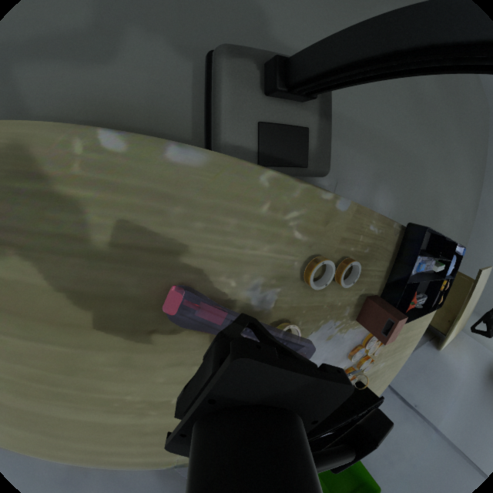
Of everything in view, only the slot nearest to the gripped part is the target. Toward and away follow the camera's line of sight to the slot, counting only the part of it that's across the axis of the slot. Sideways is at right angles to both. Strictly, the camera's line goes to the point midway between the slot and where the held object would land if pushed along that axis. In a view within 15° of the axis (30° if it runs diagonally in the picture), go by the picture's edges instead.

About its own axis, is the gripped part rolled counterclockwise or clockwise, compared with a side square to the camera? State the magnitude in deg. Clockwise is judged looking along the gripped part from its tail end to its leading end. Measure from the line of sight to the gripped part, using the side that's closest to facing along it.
30° clockwise

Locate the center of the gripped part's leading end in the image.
(311, 352)

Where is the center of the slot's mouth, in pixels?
(387, 327)

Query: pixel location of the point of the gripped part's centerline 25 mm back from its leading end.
(290, 346)

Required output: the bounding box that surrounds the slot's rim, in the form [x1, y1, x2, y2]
[381, 318, 394, 336]

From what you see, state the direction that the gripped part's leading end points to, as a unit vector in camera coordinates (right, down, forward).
[0.88, 0.43, 0.20]

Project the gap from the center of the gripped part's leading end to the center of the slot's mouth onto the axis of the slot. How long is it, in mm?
Hard to tell from this far: about 123 to 160 mm. A closer look would help.

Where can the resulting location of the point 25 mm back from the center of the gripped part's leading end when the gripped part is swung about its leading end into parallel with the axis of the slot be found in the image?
(290, 357)

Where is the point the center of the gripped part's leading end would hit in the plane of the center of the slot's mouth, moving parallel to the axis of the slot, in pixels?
(387, 327)
